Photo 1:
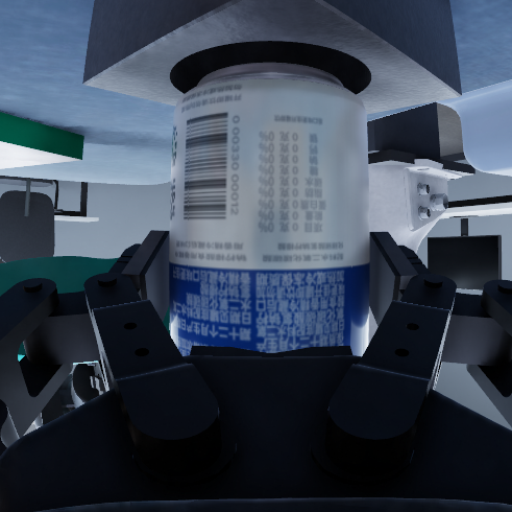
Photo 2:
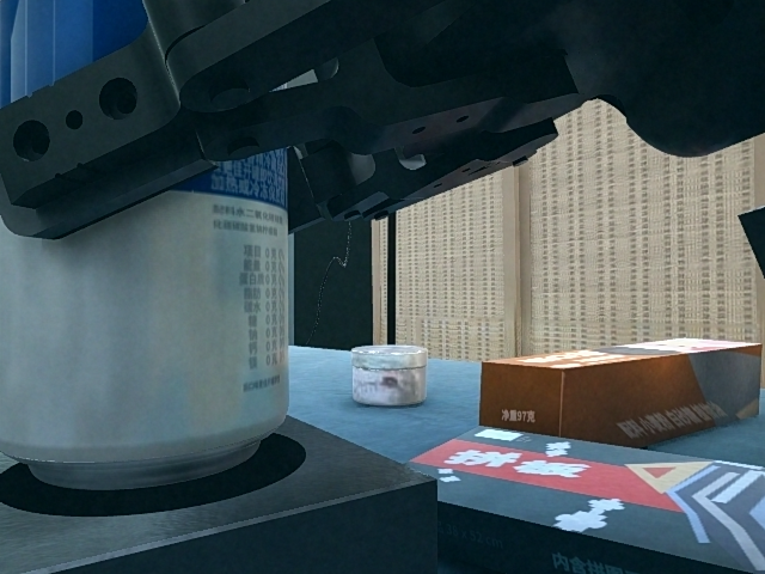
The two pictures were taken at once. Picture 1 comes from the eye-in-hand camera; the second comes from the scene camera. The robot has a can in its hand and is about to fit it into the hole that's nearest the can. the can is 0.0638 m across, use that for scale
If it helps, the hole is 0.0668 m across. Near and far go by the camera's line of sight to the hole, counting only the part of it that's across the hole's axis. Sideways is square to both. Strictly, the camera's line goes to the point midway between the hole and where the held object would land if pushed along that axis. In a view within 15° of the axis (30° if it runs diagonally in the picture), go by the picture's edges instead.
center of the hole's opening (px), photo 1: (270, 82)
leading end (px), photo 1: (270, 87)
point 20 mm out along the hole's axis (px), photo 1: (270, 141)
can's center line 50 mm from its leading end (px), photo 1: (269, 237)
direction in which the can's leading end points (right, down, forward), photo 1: [0.00, -0.99, 0.15]
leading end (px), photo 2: (152, 455)
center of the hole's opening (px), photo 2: (163, 460)
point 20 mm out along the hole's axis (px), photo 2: (163, 375)
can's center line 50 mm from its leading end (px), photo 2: (151, 244)
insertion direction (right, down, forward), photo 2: [0.00, 1.00, -0.01]
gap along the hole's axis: 1.0 mm
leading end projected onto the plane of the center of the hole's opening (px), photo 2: (152, 459)
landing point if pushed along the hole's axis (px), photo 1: (270, 84)
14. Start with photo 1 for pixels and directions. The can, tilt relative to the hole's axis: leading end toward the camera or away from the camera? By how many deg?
0°
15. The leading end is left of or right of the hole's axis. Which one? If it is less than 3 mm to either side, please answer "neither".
neither
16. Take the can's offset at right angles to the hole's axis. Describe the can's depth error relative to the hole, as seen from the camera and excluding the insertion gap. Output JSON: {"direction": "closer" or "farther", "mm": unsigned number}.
{"direction": "farther", "mm": 2.7}
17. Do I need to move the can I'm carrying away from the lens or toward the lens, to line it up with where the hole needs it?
I need to move it toward the lens.
